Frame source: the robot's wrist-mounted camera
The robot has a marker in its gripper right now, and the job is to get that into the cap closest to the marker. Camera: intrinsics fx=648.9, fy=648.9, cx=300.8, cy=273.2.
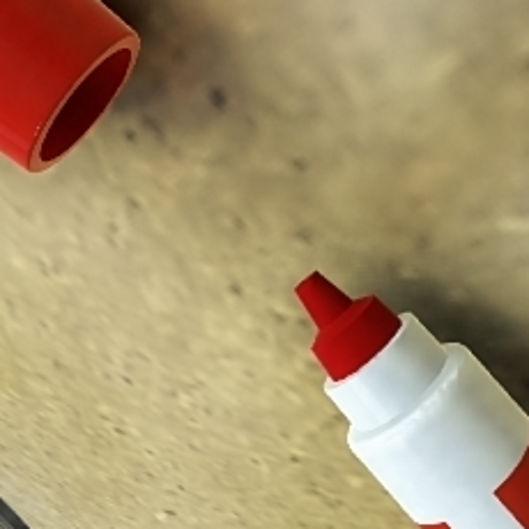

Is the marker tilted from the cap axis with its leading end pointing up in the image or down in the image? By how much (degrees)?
up, 11°

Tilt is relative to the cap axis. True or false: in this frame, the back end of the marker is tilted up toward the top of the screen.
False

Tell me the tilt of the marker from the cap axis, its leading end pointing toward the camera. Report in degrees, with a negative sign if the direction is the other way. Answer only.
-7

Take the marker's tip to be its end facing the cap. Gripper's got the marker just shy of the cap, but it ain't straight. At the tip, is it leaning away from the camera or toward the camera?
Away

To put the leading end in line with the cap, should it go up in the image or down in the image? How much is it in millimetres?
up, 0.4 mm

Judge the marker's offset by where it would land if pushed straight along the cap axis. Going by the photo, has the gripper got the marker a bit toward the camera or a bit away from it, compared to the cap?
A bit away from the camera, 3.0 mm.

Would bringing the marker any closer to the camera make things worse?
No
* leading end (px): (304, 280)
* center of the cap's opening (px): (86, 106)
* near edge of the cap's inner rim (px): (71, 93)
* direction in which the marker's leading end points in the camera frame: [-0.66, -0.75, -0.05]
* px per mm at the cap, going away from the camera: 2.6
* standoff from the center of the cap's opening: 27.2 mm
